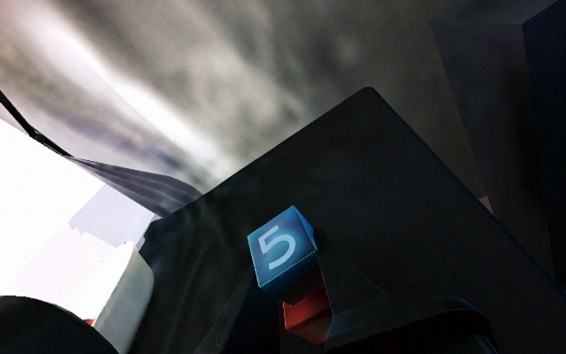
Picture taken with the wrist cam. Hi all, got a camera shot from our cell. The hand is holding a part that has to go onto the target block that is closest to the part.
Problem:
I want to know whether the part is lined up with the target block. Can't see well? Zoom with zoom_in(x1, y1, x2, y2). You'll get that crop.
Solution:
zoom_in(210, 154, 410, 354)
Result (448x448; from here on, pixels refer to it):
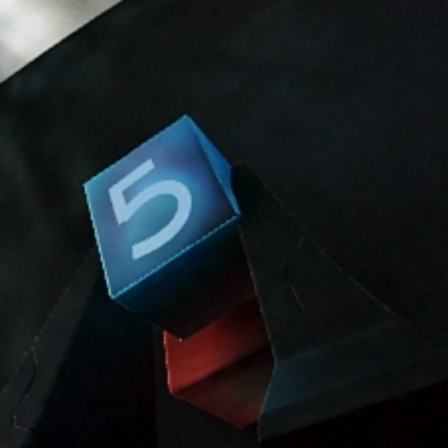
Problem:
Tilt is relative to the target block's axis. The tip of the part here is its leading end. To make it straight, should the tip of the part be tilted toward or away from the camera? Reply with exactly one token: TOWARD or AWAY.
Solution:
TOWARD
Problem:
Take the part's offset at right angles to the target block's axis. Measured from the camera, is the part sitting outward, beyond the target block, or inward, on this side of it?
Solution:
Outward
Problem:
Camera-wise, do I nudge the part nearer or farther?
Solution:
nearer
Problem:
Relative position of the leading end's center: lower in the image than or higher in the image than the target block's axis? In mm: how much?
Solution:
10.2 mm higher
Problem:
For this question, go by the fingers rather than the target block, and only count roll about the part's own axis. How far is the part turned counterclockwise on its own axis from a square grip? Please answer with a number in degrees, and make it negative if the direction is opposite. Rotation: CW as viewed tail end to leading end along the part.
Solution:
+11
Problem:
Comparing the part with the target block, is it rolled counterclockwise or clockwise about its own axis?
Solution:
counterclockwise
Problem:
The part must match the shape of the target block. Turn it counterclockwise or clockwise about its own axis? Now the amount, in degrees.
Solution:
9° clockwise
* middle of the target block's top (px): (209, 302)
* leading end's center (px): (212, 251)
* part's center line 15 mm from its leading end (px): (184, 226)
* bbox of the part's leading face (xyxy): [146, 173, 293, 343]
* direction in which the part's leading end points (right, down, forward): [0.49, 0.62, 0.61]
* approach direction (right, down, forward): [0.62, 0.62, 0.48]
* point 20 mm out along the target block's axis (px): (158, 268)
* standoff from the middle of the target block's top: 5.5 mm
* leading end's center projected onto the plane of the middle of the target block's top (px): (225, 261)
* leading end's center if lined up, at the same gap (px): (196, 293)
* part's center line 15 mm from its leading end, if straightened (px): (175, 223)
